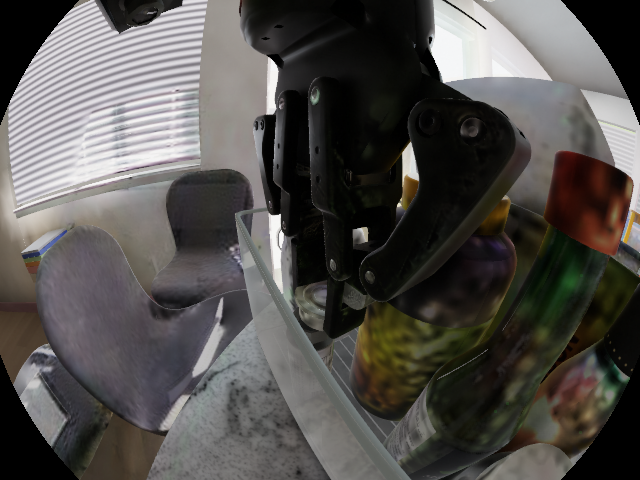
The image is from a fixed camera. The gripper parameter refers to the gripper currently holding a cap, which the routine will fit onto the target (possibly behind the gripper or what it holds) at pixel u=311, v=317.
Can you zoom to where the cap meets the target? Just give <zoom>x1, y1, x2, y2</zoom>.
<zoom>270, 250, 380, 360</zoom>
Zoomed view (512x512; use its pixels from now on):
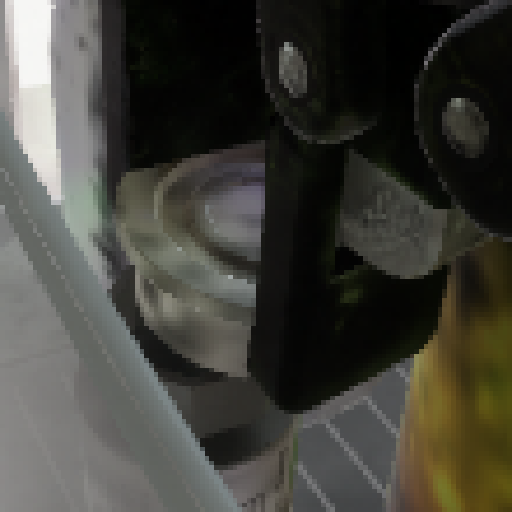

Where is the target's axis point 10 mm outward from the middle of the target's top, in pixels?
[193, 251]

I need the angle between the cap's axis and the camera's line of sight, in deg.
50.8

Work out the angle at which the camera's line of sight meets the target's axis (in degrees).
46.0

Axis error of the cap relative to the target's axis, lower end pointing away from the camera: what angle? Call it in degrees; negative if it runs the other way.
-3.3

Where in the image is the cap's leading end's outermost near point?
[257, 383]

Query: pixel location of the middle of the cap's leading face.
[255, 299]

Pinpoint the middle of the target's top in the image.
[192, 314]

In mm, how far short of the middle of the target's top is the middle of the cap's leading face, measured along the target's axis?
2 mm

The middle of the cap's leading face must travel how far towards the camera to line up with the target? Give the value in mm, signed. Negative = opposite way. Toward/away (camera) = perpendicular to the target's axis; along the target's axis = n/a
1

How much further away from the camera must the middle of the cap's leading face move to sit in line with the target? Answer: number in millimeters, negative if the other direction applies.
-1

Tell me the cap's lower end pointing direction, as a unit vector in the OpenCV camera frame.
[-0.15, 0.92, 0.37]

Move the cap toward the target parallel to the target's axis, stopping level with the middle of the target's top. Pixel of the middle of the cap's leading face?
[255, 312]
